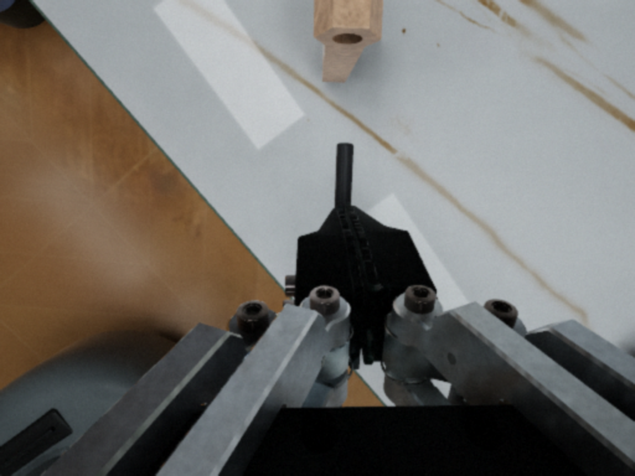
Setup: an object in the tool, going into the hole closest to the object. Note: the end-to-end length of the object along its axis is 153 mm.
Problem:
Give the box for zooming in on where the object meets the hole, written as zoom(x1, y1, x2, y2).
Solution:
zoom(240, 0, 480, 240)
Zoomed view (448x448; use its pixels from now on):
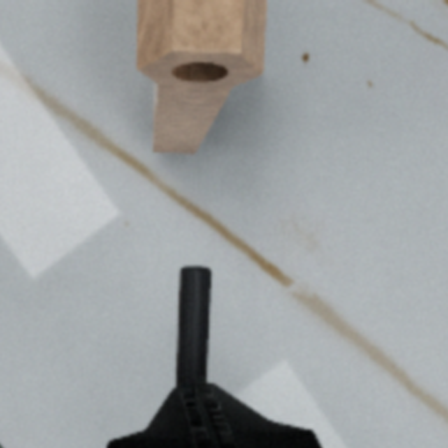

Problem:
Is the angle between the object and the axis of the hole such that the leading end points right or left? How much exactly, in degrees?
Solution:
0°

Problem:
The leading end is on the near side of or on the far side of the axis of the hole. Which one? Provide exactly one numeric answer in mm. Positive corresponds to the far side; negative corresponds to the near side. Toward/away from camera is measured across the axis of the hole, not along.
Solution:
2.4

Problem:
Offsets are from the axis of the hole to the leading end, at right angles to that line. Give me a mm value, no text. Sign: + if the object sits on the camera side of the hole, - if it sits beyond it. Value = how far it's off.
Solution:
-2.4

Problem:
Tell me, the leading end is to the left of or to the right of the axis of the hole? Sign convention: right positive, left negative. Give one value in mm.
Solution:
0.5

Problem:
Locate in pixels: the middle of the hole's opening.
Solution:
x=199, y=72

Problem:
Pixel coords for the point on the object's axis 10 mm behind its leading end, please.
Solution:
x=193, y=323

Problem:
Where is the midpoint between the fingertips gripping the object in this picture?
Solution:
x=188, y=395

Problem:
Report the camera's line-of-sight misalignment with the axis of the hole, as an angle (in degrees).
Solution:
72°

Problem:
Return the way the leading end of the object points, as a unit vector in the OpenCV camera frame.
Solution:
[0.03, -0.98, -0.19]

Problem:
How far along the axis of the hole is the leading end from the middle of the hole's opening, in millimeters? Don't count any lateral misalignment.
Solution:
31.8 mm

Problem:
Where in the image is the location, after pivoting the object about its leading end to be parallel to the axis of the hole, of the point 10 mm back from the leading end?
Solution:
x=193, y=323

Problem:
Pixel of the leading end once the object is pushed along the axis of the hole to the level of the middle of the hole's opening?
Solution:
x=203, y=77
